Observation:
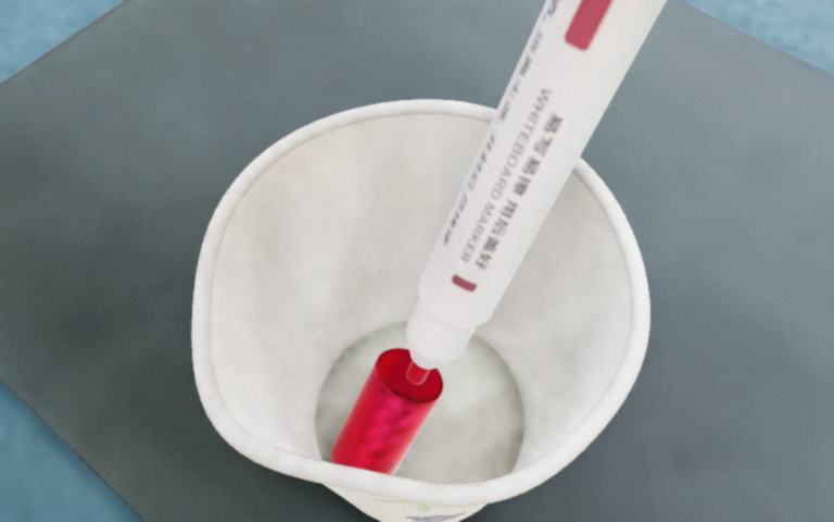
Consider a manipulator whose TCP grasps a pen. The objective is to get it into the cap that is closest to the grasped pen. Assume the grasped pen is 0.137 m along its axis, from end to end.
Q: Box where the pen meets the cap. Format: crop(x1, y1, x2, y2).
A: crop(320, 230, 560, 470)
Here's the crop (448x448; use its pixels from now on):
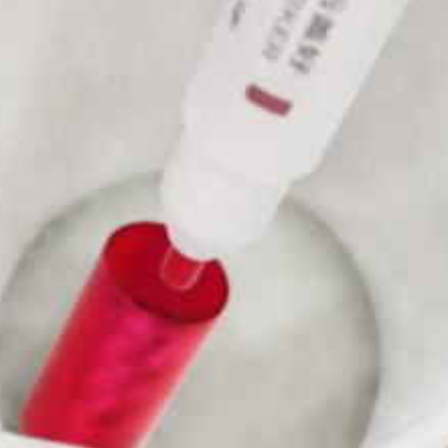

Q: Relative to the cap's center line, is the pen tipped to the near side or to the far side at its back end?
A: near side

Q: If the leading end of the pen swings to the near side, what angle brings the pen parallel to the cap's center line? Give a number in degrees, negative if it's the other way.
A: 6

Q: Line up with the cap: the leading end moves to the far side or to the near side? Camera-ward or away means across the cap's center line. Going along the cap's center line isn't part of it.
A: far side

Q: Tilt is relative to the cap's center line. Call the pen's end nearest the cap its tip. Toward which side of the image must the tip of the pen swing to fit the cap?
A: Left

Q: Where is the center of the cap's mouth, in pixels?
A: x=167, y=269

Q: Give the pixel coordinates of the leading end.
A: x=174, y=280

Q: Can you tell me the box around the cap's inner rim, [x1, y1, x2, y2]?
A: [112, 226, 222, 316]

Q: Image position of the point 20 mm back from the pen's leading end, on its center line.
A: x=237, y=156

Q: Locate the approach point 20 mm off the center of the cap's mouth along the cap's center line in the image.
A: x=237, y=144

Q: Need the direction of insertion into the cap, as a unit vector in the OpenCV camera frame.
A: [-0.38, 0.76, 0.54]

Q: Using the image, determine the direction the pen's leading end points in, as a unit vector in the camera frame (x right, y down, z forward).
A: [-0.32, 0.72, 0.61]

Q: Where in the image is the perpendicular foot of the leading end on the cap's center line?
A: x=182, y=243

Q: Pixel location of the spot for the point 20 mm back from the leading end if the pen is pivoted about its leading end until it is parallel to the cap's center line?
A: x=248, y=148

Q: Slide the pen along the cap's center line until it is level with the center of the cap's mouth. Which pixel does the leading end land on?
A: x=160, y=306
